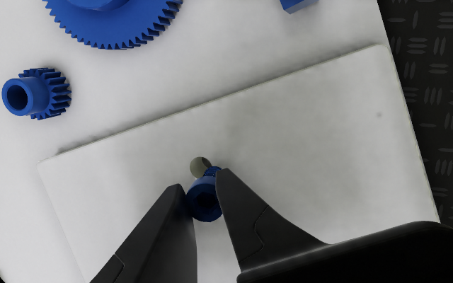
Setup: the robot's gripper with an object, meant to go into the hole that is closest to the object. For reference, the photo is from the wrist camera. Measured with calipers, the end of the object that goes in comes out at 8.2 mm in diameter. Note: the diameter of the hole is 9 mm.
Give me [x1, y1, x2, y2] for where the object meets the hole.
[170, 130, 280, 240]
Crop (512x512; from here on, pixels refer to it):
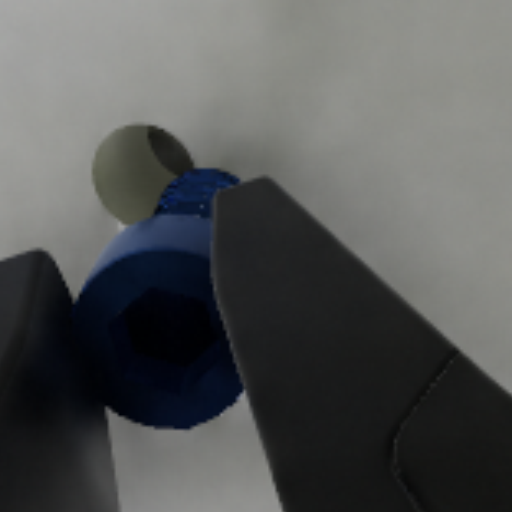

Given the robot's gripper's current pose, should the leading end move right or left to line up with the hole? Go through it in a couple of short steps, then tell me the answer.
Leading end at (208,215), hole at (143,177)
Gap along the axis ≈ 2.1 mm
Pushed straight in, it lands at (215,207)
Its miss has a component of 72.2 px right
Scale that way ≈ 11.48 px/mm
Offset = 72.2 / 11.48 = 6.3 mm
Answer: left

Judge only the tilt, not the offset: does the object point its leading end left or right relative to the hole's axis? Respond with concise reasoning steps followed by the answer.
Leading end at (208,215)
20 mm back along its center line: (178,299)
If it were straight, that would be at (123,302)
The difference has a component of 53.4 px right
At about 13.38 px/mm, that's 53.4 / 13.38 = 4.0 mm
Its tail end leans asin(4.0 / 20) = 12° that way, so its leading end points left
Answer: left

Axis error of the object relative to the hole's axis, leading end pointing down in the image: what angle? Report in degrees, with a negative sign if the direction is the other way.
1
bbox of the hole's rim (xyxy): [92, 125, 195, 229]
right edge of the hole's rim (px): (195,182)
